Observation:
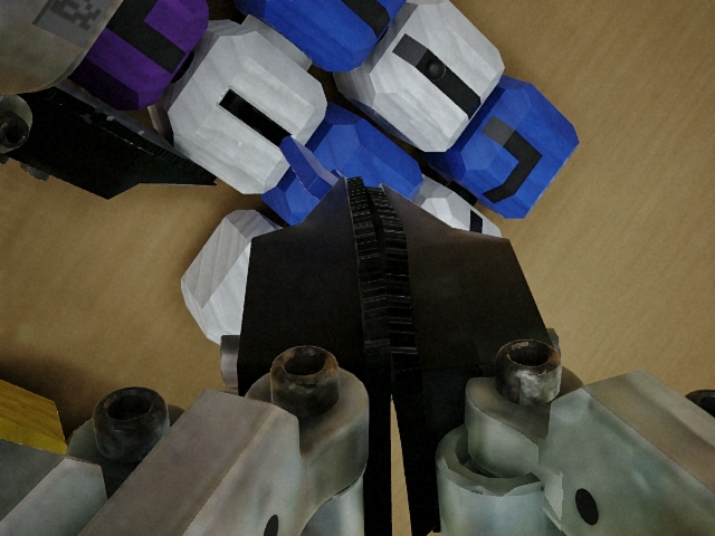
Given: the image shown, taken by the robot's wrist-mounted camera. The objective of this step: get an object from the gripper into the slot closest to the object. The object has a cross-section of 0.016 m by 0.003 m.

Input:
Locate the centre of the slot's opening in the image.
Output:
(257, 120)
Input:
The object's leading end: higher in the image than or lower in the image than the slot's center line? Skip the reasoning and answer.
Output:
Lower
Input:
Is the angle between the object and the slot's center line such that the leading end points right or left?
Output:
Right
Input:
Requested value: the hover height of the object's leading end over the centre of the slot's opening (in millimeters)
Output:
27.7 mm
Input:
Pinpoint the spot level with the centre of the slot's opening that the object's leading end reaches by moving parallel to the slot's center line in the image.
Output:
(261, 125)
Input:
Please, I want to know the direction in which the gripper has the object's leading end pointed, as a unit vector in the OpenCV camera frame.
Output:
[-0.29, -0.45, 0.84]
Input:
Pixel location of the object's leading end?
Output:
(313, 161)
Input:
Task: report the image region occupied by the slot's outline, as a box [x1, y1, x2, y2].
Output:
[219, 88, 292, 150]
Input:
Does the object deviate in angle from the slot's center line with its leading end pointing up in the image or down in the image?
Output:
Up
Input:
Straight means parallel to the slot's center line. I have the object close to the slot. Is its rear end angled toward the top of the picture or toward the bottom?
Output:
Bottom
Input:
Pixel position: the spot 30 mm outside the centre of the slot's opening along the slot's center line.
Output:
(313, 158)
